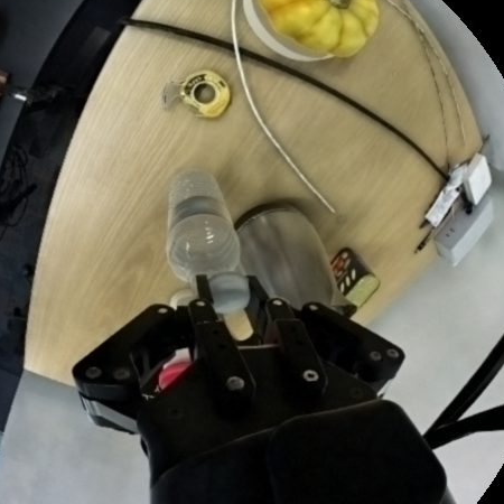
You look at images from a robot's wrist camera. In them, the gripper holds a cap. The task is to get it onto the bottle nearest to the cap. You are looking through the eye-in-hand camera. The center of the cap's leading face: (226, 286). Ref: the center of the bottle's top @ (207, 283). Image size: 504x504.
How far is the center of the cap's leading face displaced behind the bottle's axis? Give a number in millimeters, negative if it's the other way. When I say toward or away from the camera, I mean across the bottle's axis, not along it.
-16
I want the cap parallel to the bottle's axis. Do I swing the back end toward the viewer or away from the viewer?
toward
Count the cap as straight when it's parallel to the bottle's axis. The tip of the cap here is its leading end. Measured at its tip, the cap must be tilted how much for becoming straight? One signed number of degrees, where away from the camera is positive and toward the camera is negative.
+8°
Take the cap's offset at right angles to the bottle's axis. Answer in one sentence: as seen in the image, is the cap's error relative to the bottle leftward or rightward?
Its error is rightward.
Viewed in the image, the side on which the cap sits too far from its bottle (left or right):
Right
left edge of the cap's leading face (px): (204, 289)
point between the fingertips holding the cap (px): (225, 287)
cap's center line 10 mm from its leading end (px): (228, 299)
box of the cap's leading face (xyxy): [203, 271, 249, 300]
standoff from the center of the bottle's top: 23 mm
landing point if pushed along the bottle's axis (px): (222, 263)
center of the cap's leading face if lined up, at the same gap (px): (210, 306)
